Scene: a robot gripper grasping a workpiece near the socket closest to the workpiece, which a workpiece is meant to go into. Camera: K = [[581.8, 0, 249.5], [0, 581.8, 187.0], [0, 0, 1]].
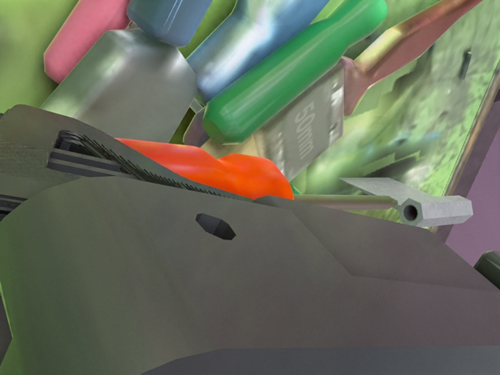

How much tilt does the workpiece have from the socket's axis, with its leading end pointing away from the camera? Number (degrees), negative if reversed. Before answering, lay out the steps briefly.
Leading end at [396, 202]
50 mm back along its center line: [336, 203]
If it were straight, that would be at [320, 206]
The difference has a component of 15.7 px toward the camera
At about 2.03 px/mm, that's 15.7 / 2.03 = 7.7 mm
Its rear end leans asin(7.7 / 50) = 9° that way, so its leading end points away from the camera
=> 9
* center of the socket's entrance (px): [410, 212]
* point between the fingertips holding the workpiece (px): [18, 185]
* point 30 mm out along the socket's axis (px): [370, 215]
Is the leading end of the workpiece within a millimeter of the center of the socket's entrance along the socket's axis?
no
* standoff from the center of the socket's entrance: 11.0 mm
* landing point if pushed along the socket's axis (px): [410, 201]
